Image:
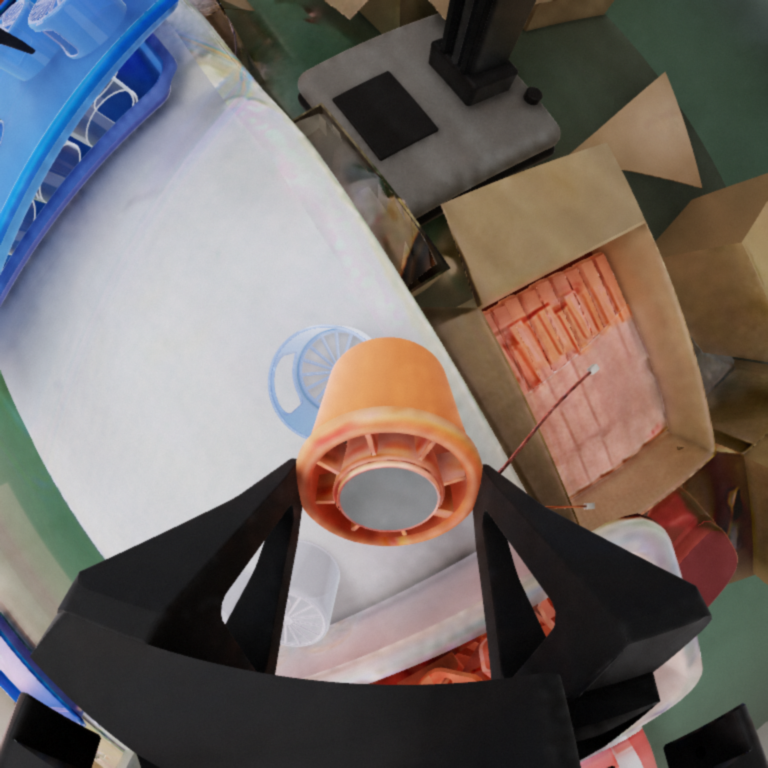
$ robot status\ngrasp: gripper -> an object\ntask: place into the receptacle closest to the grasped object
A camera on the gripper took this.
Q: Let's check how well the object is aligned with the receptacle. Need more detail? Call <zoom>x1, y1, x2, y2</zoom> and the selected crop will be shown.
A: <zoom>190, 180, 630, 620</zoom>
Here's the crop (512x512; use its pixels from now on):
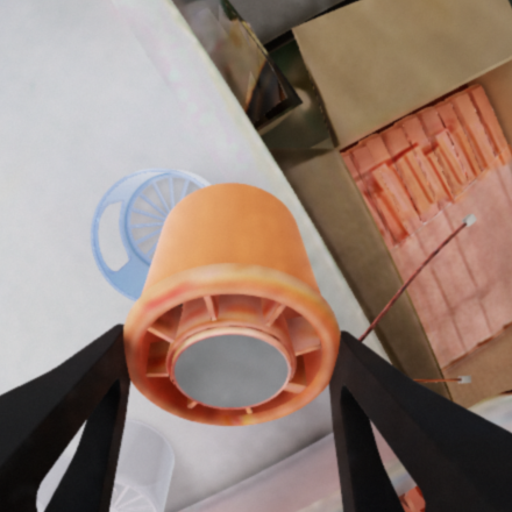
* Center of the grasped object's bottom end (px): (230, 245)
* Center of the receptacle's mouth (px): (157, 239)
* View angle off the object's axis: 33.2°
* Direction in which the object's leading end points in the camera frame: [0.00, -0.53, 0.85]
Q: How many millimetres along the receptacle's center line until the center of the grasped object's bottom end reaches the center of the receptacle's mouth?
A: Unclear when looking along the axis: about 10 to 29 mm. A side view would help.
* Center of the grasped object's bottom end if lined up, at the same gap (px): (149, 246)
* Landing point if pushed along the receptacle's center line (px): (230, 238)
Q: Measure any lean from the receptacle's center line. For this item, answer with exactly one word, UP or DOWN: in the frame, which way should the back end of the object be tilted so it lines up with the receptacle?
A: UP
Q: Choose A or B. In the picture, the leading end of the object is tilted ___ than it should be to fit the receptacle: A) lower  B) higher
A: B
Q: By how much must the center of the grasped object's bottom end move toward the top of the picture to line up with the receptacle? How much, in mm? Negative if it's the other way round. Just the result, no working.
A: -0.4
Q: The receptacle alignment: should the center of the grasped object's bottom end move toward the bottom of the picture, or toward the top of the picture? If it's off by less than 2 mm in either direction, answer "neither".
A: neither
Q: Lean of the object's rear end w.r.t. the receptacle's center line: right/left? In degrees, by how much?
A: 0.4° right
